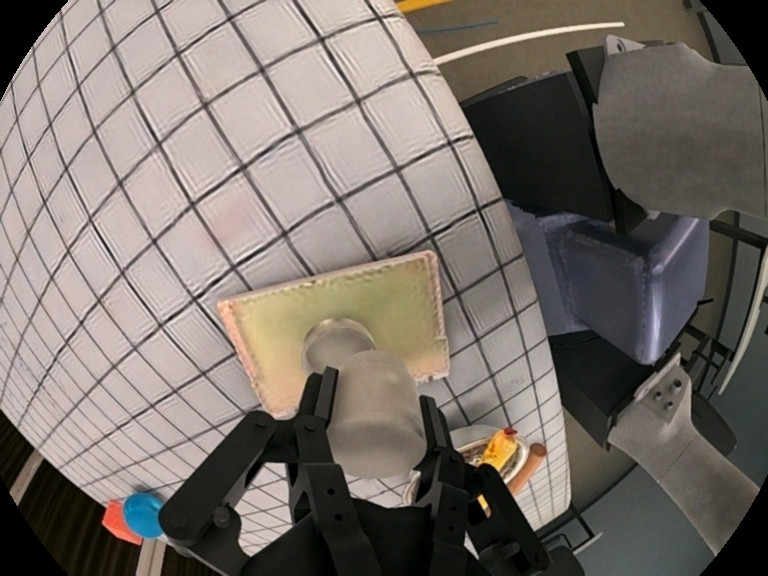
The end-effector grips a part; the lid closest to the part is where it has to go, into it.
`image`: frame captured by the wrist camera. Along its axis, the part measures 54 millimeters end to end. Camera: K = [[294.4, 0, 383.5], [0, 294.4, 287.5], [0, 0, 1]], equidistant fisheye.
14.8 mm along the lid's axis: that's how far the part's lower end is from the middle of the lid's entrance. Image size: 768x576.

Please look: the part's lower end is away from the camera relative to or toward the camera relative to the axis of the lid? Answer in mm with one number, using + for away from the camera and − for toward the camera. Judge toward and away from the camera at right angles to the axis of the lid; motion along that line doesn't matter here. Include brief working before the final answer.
Leading end at (373, 379), lid at (339, 361)
Gap along the axis ≈ 14.8 mm
Pushed straight in, it lands at (369, 364)
Its miss has a component of 9.2 px away from the camera
Scale that way ≈ 1.31 px/mm
Offset = 9.2 / 1.31 = 7.0 mm
Answer: +7.0
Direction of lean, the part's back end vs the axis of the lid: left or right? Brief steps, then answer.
Leading end at (373, 379)
50 mm back along its center line: (373, 448)
If it were straight, that would be at (392, 446)
The difference has a component of 19.1 px left
At about 2.23 px/mm, that's 19.1 / 2.23 = 8.6 mm
Its back end leans asin(8.6 / 50) = 10° that way, so its leading end points right
Answer: left
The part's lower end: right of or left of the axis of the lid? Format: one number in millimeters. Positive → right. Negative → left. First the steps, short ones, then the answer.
Leading end at (373, 379), lid at (339, 361)
Gap along the axis ≈ 14.8 mm
Pushed straight in, it lands at (369, 364)
Its miss has a component of 28.5 px right
Scale that way ≈ 1.63 px/mm
Offset = 28.5 / 1.63 = 17.5 mm
Answer: +17.5
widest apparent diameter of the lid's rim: 70 px
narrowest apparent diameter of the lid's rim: 56 px
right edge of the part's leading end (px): (409, 375)
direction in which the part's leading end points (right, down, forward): [-0.03, -0.38, 0.93]
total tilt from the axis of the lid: 10°
